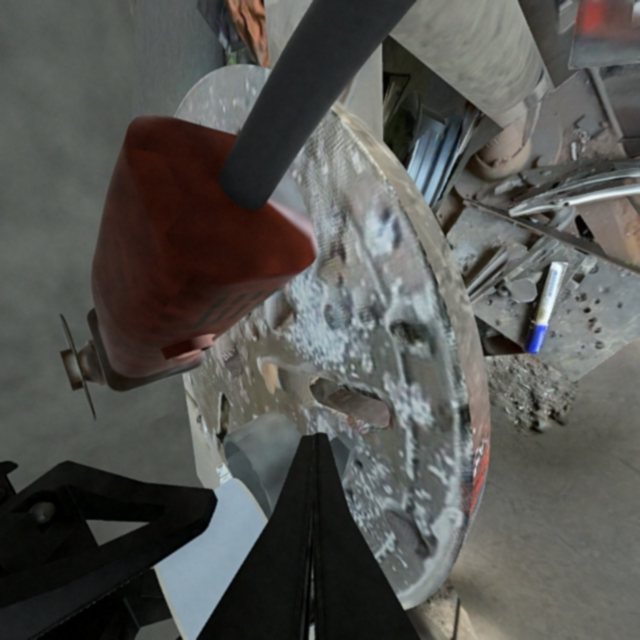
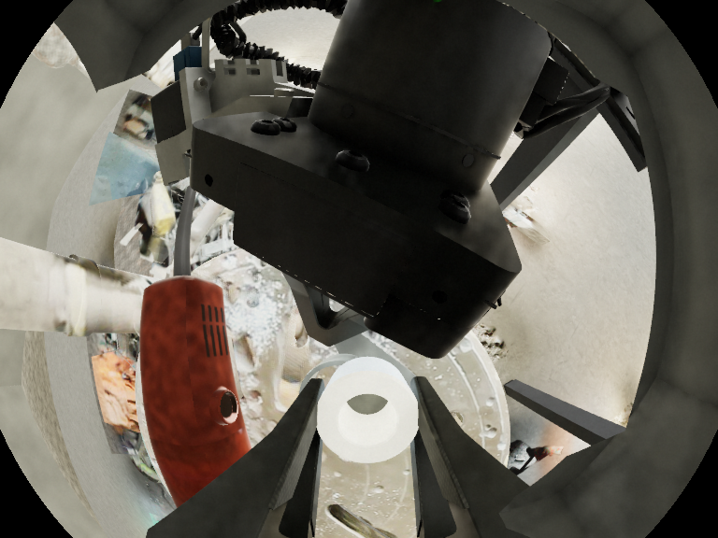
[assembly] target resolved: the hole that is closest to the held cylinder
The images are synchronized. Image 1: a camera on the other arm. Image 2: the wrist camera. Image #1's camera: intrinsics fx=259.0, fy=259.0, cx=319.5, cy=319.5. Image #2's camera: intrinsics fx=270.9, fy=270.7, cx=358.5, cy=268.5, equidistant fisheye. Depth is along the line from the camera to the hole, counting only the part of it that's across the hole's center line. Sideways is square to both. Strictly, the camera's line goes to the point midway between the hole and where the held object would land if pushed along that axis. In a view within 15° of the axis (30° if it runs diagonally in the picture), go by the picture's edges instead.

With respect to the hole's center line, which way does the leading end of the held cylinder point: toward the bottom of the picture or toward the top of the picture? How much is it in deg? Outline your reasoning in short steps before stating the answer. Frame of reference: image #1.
Leading end at (255, 515)
30 mm back along its center line: (176, 588)
If it were straight, that would be at (174, 583)
The difference has a component of 5.1 px toward the bottom of the picture
At about 3.55 px/mm, that's 5.1 / 3.55 = 1.4 mm
Its tail end leans asin(1.4 / 30) = 3° that way, so its leading end points toward the top of the picture
So: up, 3 deg
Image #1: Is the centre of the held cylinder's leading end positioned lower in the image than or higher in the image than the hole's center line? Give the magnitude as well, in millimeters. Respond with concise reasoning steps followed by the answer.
Leading end at (255, 515), hole at (245, 480)
Gap along the axis ≈ 1.6 mm
Pushed straight in, it lands at (259, 512)
Its miss has a component of 33.8 px toward the bottom of the picture
Scale that way ≈ 2.66 px/mm
Offset = 33.8 / 2.66 = 12.7 mm
So: lower, 12.7 mm
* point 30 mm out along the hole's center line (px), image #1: (165, 539)
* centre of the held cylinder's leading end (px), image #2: (367, 393)
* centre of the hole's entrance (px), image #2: (340, 402)
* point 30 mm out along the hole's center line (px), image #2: (327, 427)
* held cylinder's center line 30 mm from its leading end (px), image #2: (367, 418)
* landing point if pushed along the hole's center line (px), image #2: (367, 392)
